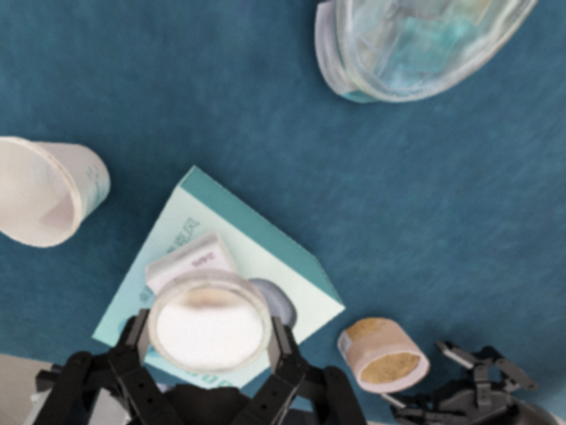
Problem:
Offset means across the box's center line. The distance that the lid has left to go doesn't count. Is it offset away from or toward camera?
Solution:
Toward
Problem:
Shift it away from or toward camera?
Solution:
Away
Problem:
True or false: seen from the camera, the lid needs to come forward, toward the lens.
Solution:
False
